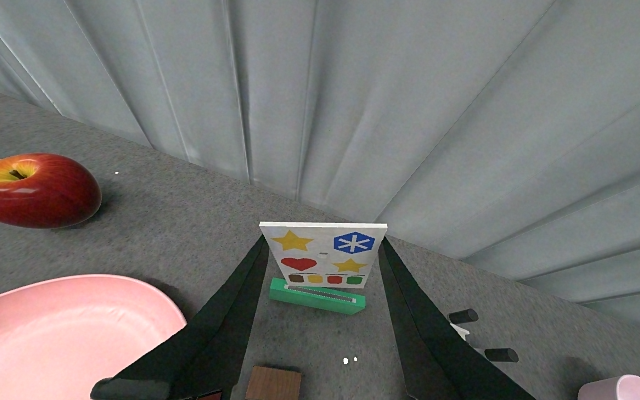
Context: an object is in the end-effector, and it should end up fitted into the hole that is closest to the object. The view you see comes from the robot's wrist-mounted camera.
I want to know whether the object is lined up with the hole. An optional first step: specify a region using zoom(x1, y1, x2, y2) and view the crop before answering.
zoom(250, 160, 460, 370)
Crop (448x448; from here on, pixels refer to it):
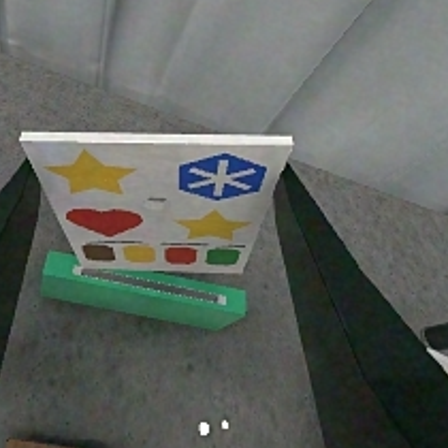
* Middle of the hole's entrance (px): (151, 285)
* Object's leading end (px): (161, 267)
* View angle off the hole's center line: 18.3°
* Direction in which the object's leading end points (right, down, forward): [0.04, 0.66, 0.75]
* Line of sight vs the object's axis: 17.6°
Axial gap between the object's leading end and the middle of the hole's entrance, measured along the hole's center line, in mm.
Unclear from this far: about 28 to 53 mm. A closer look would settle it.
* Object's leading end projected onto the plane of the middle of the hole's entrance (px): (146, 285)
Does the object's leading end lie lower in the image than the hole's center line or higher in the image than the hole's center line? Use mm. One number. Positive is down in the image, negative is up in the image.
0.4
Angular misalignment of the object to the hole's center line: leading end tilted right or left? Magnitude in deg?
Right, 14.7°
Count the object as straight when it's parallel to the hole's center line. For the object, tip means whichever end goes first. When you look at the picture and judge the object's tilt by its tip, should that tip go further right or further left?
The tip should go further left.
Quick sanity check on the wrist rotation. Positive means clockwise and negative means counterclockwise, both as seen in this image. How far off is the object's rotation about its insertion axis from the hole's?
-4.7°
